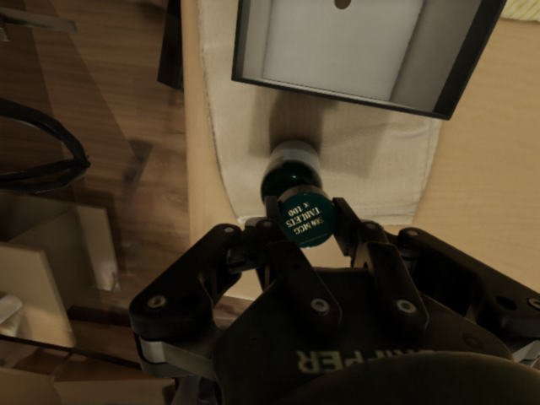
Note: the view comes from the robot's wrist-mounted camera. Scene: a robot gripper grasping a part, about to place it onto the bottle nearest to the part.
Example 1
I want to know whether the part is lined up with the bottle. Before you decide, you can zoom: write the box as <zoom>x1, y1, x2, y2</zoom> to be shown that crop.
<zoom>240, 140, 380, 280</zoom>
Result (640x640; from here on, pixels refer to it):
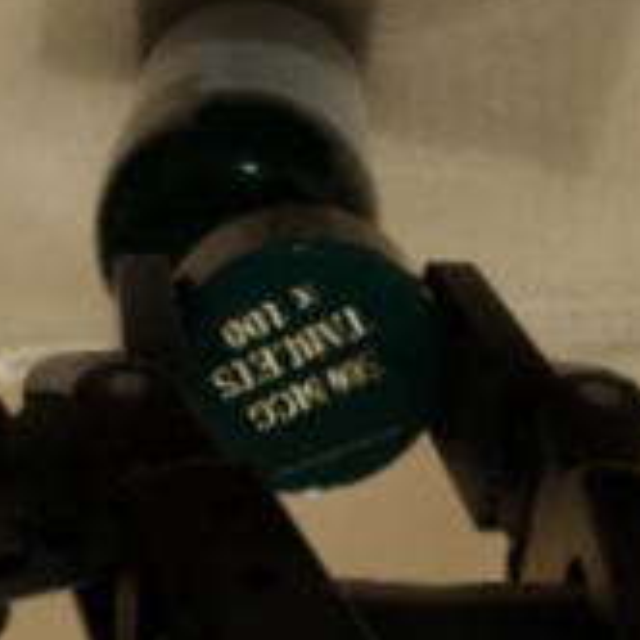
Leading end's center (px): (291, 331)
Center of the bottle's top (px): (228, 303)
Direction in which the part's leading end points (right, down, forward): [0.00, -0.40, 0.91]
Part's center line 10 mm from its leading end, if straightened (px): (292, 365)
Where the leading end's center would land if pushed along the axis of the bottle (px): (291, 308)

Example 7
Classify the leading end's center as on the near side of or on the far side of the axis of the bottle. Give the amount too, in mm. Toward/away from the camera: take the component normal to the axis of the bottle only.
Far side, 0.2 mm
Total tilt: 7 degrees
